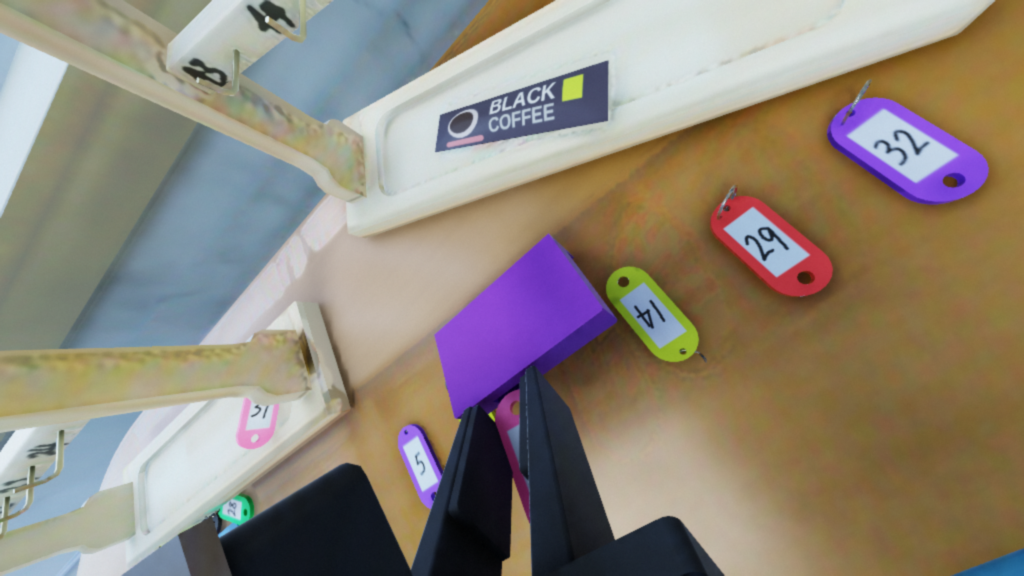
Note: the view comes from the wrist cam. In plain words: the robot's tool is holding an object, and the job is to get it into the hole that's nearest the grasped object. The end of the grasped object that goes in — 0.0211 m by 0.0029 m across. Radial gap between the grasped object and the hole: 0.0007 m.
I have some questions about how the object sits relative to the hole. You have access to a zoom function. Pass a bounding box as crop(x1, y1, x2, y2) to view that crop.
crop(460, 320, 570, 430)
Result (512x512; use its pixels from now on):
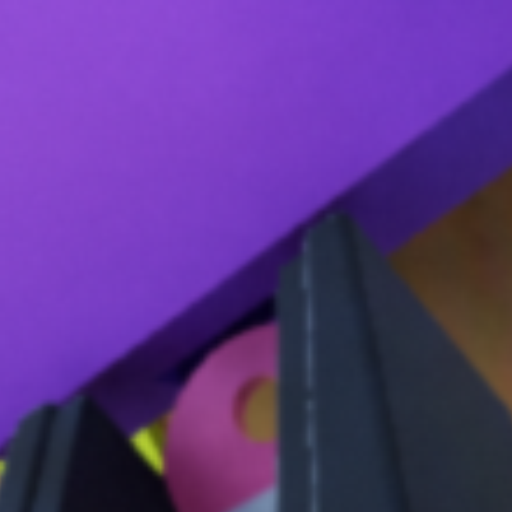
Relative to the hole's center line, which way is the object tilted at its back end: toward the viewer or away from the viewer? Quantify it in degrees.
1° away
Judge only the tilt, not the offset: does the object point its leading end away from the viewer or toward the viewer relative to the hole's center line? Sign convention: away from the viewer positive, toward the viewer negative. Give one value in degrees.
-1
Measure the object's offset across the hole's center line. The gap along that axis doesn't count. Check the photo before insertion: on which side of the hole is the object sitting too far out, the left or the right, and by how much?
The left, 2.3 mm
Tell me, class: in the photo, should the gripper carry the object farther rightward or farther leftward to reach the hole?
It should carry it farther rightward.
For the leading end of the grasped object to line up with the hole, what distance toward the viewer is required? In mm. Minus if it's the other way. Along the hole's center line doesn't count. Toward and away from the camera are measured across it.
-1.0
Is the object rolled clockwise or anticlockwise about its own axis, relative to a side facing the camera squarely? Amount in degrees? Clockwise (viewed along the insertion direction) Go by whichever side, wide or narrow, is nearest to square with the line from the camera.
14° anticlockwise
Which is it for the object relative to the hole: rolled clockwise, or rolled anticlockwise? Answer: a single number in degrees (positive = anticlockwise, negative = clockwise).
-16
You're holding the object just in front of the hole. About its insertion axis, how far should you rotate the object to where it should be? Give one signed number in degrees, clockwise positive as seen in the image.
-16°
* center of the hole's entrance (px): [258, 317]
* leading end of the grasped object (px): [239, 340]
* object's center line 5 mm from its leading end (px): [261, 394]
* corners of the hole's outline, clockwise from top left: [152, 381], [340, 244], [367, 251], [182, 385]
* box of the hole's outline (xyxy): [152, 244, 367, 385]
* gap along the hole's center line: 1.6 mm
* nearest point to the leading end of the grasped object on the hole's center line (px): [265, 334]
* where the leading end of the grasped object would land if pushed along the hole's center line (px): [233, 323]
